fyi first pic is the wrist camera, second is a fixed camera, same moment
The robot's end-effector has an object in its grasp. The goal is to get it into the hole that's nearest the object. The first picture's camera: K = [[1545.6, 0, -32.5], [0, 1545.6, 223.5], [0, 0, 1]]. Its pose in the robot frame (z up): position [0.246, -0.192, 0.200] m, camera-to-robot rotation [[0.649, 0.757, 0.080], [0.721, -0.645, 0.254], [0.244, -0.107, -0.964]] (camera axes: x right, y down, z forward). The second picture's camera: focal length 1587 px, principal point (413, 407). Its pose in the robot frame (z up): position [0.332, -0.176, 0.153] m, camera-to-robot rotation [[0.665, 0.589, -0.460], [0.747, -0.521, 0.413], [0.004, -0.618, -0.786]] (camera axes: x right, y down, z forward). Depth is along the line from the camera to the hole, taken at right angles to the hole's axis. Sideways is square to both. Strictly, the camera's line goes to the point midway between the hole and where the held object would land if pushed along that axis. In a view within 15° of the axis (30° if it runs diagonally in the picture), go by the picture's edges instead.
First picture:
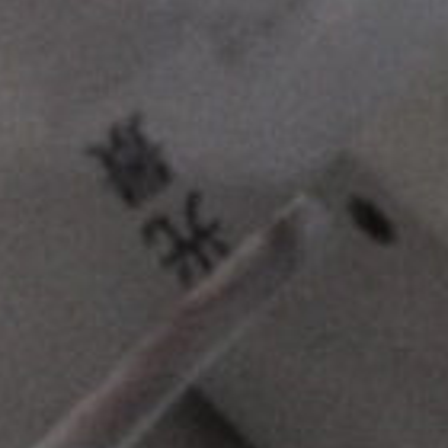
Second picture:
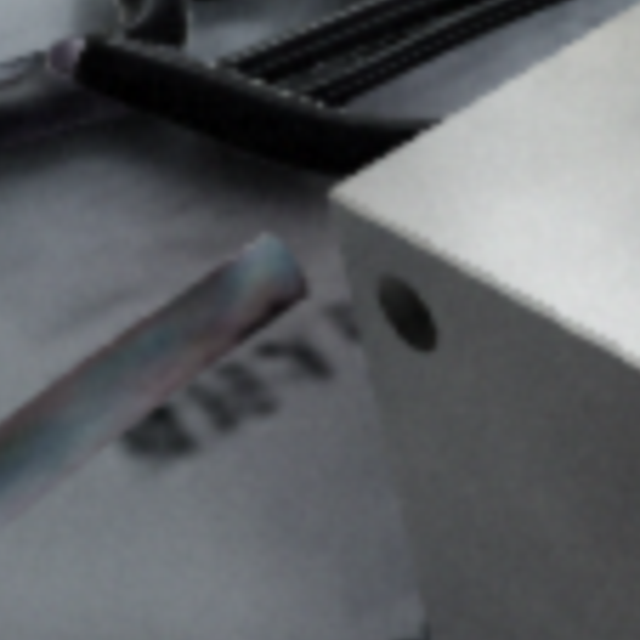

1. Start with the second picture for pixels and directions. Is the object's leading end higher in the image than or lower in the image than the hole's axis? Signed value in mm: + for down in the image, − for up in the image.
-7
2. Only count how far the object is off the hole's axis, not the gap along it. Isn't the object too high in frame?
Yes
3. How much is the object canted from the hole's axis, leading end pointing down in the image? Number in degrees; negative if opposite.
-4.5
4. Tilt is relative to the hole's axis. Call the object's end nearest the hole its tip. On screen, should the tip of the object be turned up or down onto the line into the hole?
down
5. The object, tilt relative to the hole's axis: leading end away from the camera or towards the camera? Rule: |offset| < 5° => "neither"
neither
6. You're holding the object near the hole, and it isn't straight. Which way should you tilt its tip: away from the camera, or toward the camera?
away
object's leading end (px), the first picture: (320, 215)
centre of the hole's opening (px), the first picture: (370, 220)
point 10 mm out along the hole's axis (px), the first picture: (296, 293)
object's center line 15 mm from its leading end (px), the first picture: (197, 335)
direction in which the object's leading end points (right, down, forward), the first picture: [0.72, -0.67, 0.16]
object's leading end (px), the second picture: (287, 264)
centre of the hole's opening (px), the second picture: (406, 314)
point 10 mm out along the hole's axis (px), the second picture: (286, 394)
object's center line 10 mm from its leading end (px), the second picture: (161, 358)
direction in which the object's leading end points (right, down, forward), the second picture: [0.72, -0.59, 0.35]
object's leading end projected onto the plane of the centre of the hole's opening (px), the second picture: (357, 221)
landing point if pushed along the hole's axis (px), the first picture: (364, 172)
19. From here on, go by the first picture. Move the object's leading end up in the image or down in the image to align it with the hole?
down
